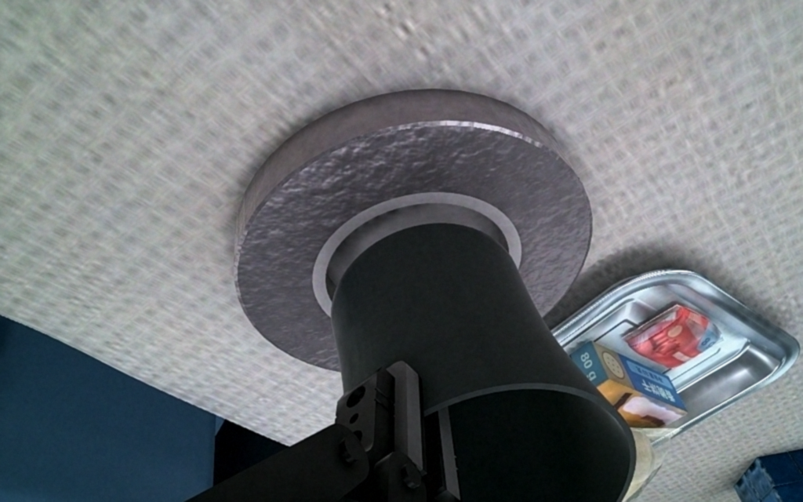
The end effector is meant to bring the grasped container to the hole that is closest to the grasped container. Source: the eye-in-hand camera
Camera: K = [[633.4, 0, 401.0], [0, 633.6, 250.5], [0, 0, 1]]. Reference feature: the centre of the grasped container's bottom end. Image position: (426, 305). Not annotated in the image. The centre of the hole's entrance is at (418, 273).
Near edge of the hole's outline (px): (402, 207)
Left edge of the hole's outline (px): (328, 296)
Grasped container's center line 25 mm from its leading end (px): (441, 343)
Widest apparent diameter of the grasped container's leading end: 190 px
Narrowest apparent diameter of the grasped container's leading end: 150 px
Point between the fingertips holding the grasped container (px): (397, 413)
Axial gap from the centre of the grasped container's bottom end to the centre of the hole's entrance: 19.4 mm
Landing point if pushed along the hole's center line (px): (418, 271)
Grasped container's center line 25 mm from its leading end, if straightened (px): (439, 354)
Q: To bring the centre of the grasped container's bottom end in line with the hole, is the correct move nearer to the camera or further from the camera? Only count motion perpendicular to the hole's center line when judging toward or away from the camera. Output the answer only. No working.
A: Further
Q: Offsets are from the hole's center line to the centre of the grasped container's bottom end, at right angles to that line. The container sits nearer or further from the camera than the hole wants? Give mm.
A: Nearer, 1.2 mm.
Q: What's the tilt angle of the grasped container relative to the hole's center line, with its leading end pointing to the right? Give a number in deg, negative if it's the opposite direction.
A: -4
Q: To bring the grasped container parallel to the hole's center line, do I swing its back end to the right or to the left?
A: Left
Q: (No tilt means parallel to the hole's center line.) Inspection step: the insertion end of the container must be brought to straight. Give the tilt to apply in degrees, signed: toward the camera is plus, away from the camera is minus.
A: 13°
